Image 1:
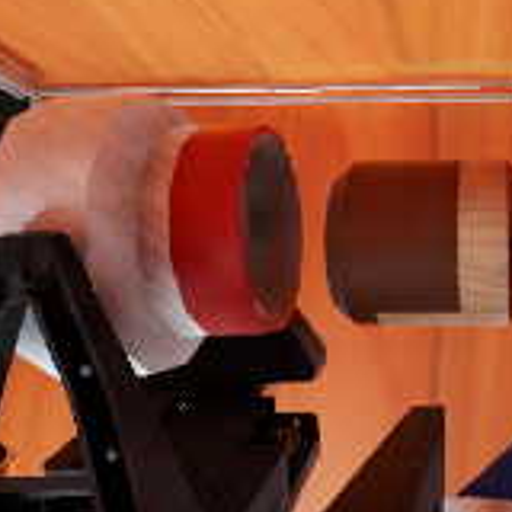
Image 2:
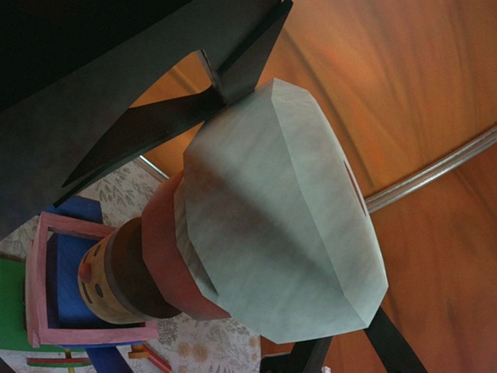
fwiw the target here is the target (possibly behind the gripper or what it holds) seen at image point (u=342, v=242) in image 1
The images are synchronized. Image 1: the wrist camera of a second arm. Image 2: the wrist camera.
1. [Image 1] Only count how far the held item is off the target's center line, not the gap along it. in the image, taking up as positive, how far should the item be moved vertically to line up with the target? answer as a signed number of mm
-4.1 mm
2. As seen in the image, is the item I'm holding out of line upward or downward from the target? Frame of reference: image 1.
upward
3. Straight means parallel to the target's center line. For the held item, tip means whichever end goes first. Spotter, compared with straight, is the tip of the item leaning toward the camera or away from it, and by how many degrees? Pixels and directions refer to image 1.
Away from the camera, 2°
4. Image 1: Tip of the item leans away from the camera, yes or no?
Yes
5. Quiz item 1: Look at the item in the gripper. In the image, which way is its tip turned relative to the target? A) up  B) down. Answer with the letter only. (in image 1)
A
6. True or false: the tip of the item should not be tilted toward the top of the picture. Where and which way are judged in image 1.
True
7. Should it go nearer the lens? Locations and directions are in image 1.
No
